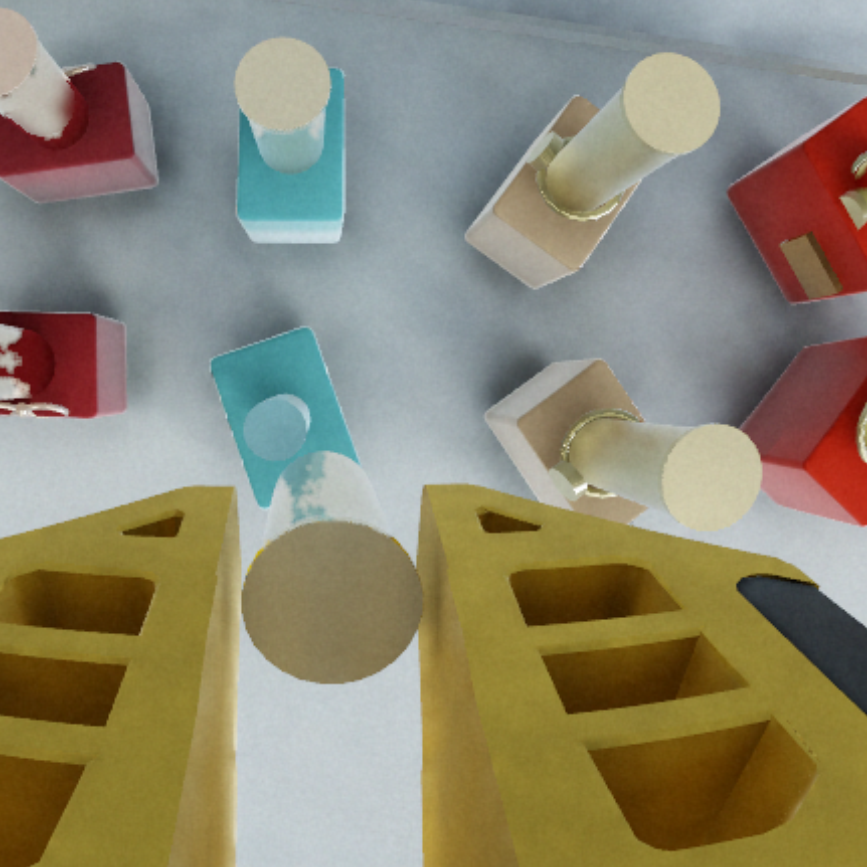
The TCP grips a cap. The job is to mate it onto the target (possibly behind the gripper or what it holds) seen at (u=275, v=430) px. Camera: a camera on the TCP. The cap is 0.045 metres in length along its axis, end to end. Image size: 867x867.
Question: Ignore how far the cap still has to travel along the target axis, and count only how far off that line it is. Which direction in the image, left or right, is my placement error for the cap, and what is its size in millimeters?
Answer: Right, 6.9 mm

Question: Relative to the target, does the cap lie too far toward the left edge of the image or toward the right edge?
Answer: It lies too far toward the right edge.

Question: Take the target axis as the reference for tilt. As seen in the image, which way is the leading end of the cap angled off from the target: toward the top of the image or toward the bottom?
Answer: top

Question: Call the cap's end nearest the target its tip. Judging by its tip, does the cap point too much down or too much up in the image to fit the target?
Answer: up

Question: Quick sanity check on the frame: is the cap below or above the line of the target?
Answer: Below
